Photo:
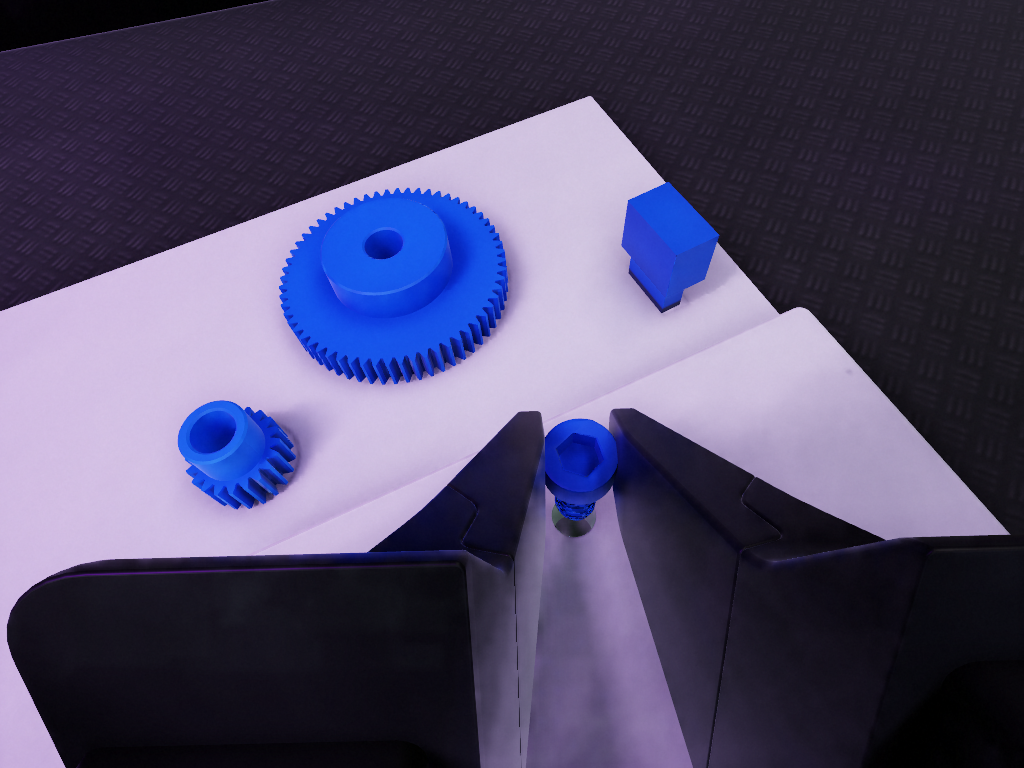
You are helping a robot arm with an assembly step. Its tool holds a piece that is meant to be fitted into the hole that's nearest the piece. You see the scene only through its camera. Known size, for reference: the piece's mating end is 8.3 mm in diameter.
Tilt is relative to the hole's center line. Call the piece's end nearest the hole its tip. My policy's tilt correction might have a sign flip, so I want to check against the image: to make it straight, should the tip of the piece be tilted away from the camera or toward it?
The tip should be tilted toward the camera.

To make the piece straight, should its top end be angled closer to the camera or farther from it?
It should be angled farther from the camera.

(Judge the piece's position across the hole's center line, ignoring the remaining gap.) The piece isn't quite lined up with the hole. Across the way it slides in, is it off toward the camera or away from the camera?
away
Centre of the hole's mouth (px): (573, 515)
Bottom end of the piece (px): (575, 500)
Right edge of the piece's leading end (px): (595, 501)
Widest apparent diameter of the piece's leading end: 41 px
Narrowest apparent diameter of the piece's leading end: 39 px
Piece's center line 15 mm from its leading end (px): (576, 479)
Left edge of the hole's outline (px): (552, 513)
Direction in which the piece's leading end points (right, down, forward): [0.07, 0.43, 0.90]
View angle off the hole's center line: 17.9 deg
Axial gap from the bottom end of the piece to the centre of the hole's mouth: 0.38 cm
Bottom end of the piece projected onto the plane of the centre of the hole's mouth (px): (574, 506)
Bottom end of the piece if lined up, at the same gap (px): (574, 509)
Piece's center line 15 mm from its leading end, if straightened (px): (576, 473)
